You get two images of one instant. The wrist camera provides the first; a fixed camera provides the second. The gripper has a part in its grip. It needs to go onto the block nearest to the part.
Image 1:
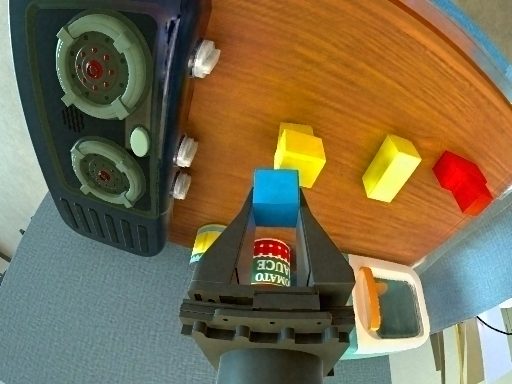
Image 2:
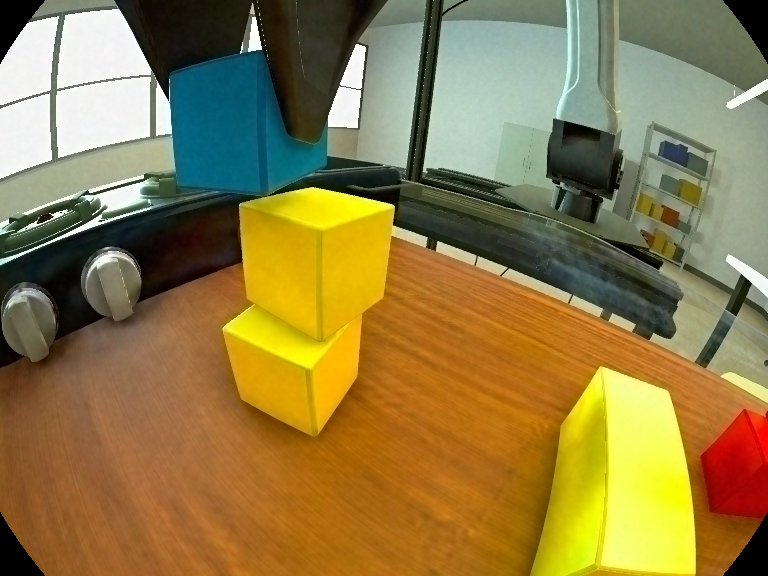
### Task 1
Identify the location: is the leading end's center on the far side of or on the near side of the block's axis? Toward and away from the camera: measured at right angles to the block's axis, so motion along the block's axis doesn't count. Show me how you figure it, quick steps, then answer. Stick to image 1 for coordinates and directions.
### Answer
Image 1: leading end at (276, 182), block at (299, 170)
Image 2: leading end at (253, 175), block at (316, 202)
Let g be the gap along the axis, d the offset away from image 1's camera, and s the offset to the right in image 1
s ≈ -16.2 mm
In image 1 it looks 7.3 mm out along the axis: 0.66 g + 0.75 d + 0.05 s = 7.3
In image 2 it looks 7.0 mm out along the axis: 0.97 g - 0.22 d - 0.1 s = 7.0
Solving: g = 6.7 mm, d = 4.9 mm
Answer: Far side
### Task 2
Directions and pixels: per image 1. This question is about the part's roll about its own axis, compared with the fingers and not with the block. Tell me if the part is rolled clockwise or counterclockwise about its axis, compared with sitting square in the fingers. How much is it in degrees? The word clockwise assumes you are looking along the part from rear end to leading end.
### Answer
1° clockwise
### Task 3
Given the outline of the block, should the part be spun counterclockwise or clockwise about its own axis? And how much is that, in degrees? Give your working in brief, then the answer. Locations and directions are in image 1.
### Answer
Across its leading end, its midline runs from (256, 181) to (297, 182)
Matched to the block, that would run from (256, 178) to (296, 186)
So it's rolled about 15° counterclockwise
Answer: 15° clockwise
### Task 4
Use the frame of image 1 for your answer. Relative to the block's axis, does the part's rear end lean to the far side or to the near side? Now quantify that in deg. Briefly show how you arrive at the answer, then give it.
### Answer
If it were straight, the part would be seen about 44° from end-on
It's seen about 50° from end-on
Its rear end leans 50 - 44 = 6° to the far side, so its leading end points to the near side
Answer: 6° to the far side
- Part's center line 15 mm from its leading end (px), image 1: (276, 198)
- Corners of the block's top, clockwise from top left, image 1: (284, 149), (326, 161), (311, 189), (273, 180)
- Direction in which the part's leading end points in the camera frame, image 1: [0.08, -0.79, 0.61]
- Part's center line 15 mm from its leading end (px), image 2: (250, 118)
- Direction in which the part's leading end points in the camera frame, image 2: [-0.08, 0.82, 0.57]
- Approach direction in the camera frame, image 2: [-0.10, 0.87, 0.49]
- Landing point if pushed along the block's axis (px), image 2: (253, 200)
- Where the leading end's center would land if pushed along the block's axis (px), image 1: (276, 175)
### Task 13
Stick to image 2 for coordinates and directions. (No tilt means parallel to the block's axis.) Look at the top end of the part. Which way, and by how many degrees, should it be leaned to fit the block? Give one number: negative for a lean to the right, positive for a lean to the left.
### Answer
-3°
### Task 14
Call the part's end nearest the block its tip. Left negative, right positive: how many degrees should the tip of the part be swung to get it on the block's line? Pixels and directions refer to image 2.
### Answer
-3°
